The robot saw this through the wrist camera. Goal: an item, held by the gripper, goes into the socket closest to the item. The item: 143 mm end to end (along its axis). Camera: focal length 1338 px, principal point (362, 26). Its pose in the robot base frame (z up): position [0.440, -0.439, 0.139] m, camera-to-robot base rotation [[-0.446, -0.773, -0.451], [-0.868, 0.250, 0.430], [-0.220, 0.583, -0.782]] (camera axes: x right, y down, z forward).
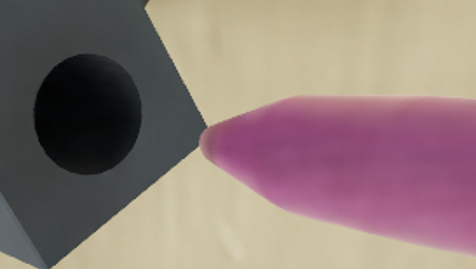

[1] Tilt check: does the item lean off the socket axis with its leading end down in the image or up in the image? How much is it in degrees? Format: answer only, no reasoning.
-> down, 3°

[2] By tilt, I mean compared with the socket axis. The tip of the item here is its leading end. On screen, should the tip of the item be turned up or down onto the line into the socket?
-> up

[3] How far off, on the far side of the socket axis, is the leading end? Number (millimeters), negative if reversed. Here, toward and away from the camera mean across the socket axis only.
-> 0.6

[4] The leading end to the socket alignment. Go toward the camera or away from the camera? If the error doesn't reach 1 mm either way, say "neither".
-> neither

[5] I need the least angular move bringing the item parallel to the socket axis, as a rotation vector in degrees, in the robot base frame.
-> [-1, -2, -3]

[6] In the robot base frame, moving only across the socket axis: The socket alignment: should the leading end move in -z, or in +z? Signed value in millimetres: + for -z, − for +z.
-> -0.3

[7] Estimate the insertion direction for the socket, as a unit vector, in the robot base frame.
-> [0.00, 0.87, -0.49]

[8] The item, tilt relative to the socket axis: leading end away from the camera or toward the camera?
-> away

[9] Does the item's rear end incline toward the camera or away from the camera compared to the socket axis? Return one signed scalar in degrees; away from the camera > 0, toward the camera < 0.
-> -2

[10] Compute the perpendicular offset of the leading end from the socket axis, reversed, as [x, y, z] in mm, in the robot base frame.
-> [0.4, 0.2, 0.3]

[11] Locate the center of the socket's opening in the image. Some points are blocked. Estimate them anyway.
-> (89, 114)

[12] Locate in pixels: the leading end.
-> (210, 143)

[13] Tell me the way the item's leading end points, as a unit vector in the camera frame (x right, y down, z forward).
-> [-0.63, 0.00, 0.77]

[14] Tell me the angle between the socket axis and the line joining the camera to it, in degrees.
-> 30°

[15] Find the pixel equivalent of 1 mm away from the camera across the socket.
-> 9.0

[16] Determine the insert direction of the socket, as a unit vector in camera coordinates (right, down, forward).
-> [-0.65, -0.07, 0.76]

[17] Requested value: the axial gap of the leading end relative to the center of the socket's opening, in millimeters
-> 20.2 mm

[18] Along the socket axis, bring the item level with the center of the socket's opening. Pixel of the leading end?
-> (94, 115)

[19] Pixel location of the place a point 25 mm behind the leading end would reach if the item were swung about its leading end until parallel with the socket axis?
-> (404, 189)
